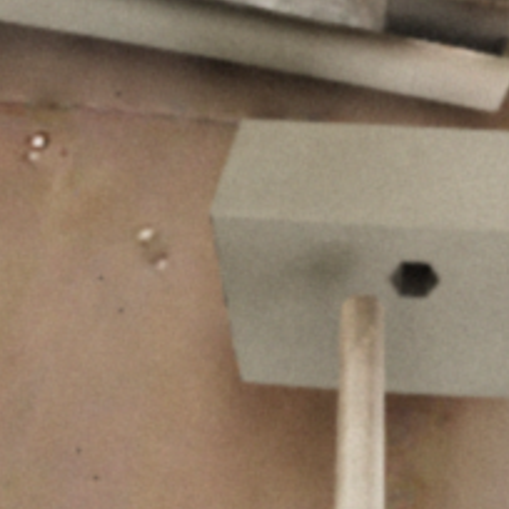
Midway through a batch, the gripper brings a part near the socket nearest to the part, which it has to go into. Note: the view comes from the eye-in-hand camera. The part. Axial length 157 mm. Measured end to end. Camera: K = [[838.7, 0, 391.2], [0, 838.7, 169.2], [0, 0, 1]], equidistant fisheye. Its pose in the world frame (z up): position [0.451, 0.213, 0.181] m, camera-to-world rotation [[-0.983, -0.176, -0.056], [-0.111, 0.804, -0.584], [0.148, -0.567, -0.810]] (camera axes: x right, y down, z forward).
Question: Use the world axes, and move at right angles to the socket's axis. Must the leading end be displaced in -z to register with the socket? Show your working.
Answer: Move right ≈ 6.5 mm, along [-0.99, -0.03, 0.10]
Move away from the camera ≈ 3.2 mm, along [-0.11, 0.28, -0.95]
z: 6.5 × 0.1 + 3.2 × -0.95 = -2.4 mm
Answer: yes
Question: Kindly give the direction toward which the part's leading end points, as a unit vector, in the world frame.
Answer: [0.10, -0.99, -0.10]
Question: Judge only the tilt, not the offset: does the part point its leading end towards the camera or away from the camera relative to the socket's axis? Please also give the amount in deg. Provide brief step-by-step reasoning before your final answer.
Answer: Leading end at (363, 305)
20 mm back along its center line: (360, 448)
If it were straight, that would be at (347, 432)
The difference has a component of 17.4 px away from the camera
At about 4.66 px/mm, that's 17.4 / 4.66 = 3.7 mm
Its back end leans asin(3.7 / 20) = 11° that way, so its leading end points towards the camera
Answer: 11° towards
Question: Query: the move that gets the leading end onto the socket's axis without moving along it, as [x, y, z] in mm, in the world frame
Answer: [-6.8, 0.7, -2.3]
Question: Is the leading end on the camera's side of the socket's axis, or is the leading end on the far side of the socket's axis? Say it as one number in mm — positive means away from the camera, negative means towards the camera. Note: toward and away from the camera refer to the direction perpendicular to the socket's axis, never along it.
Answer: -3.2
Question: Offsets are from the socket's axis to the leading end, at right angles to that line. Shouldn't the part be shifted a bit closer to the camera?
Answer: No
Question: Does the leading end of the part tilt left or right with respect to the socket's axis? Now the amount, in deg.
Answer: 5° left
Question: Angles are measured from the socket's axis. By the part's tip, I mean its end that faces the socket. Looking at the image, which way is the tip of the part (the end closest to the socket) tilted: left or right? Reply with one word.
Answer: left
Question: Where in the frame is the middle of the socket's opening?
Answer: (414, 280)
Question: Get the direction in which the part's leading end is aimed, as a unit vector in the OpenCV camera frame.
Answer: [0.00, -0.75, 0.66]
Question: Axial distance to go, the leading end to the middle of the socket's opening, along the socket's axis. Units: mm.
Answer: 8.6 mm
